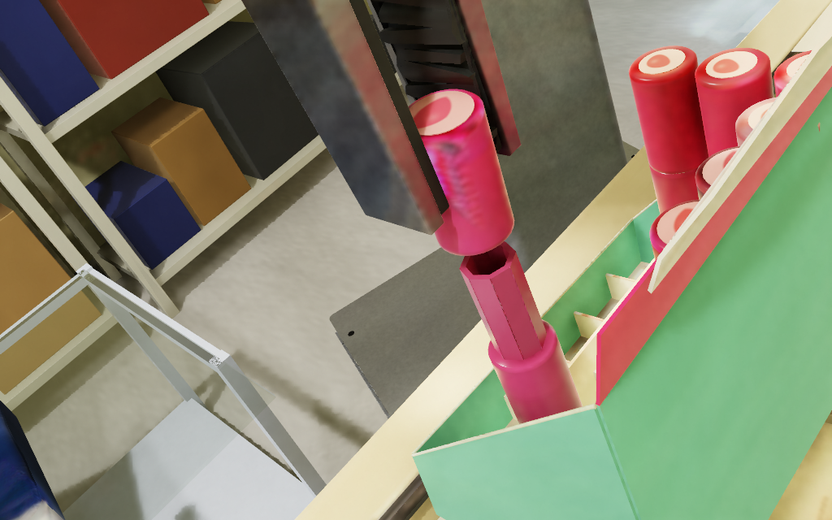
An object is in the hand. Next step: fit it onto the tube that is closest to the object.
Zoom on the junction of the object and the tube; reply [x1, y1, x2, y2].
[380, 50, 630, 300]
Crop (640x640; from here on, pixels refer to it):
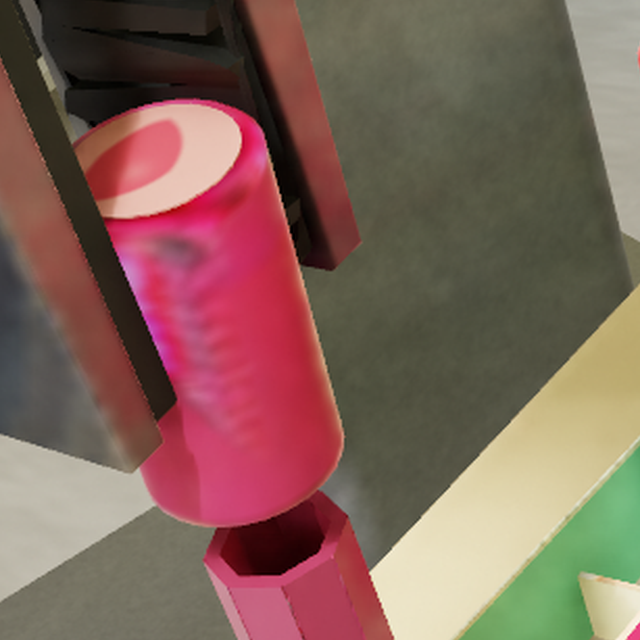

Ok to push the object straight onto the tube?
No. Swing the object's top 4° left and 5° to the far side, pivoting on its bottom. Then guide it straight on.
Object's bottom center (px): (244,458)
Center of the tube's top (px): (274,538)
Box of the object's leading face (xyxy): [146, 390, 344, 530]
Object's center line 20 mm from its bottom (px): (184,268)
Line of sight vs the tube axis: 52°
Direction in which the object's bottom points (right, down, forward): [0.28, 0.70, 0.66]
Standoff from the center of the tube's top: 9 mm
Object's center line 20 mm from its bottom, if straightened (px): (164,263)
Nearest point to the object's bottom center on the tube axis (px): (242,460)
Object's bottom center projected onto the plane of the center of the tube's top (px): (276,536)
